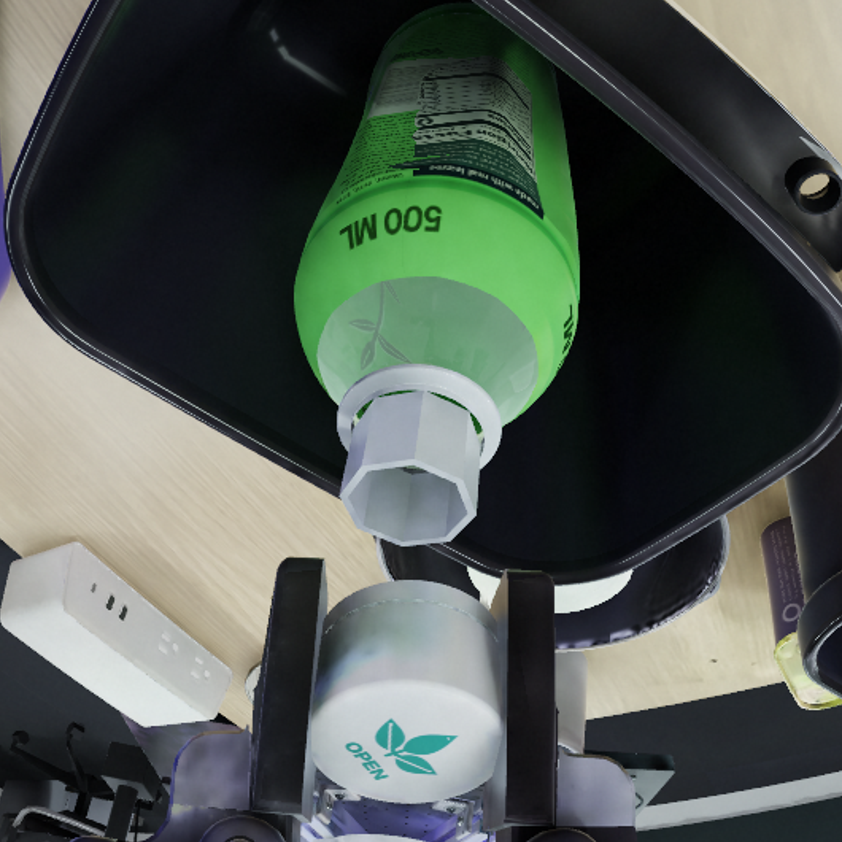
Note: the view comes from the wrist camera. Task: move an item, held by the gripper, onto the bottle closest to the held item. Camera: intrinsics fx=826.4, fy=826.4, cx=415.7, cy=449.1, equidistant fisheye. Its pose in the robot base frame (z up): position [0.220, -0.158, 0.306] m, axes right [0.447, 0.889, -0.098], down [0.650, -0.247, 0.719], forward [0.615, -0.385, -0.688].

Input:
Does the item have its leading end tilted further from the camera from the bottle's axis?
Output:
yes

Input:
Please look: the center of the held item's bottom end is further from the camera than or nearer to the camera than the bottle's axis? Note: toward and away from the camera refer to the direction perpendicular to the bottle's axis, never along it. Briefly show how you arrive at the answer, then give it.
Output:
Leading end at [409, 647], bottle at [407, 505]
Gap along the axis ≈ 27.2 mm
Pushed straight on, it lands at [425, 516]
Its miss has a component of 9.0 px further from the camera
Scale that way ≈ 3.54 px/mm
Offset = 9.0 / 3.54 = 2.5 mm
Answer: further

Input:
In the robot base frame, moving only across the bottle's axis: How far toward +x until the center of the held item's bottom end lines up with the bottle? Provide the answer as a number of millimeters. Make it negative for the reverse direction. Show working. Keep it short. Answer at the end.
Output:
Move to the right ≈ -3.4 mm, along [0.52, 0.85, 0.00]
Move further from the camera ≈ -2.5 mm, along [0.85, -0.52, 0.00]
x: -3.4 × 0.52 + -2.5 × 0.85 = -3.9 mm
Answer: -3.9

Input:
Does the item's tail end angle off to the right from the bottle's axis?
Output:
yes

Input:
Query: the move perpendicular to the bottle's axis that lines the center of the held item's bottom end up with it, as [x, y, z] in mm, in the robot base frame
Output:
[-3.9, -1.5, 0.0]

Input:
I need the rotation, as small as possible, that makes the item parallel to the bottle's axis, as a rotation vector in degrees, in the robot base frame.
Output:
[10, 10, 0]

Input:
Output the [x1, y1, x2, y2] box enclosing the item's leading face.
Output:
[318, 578, 501, 705]

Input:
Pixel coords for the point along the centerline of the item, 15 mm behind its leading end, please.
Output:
[407, 719]

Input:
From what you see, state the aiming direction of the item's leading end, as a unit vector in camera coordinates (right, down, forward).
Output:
[0.01, -0.54, 0.84]

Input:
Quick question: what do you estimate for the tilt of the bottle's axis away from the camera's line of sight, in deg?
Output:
50 degrees

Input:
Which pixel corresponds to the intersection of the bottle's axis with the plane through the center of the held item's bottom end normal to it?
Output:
[389, 636]
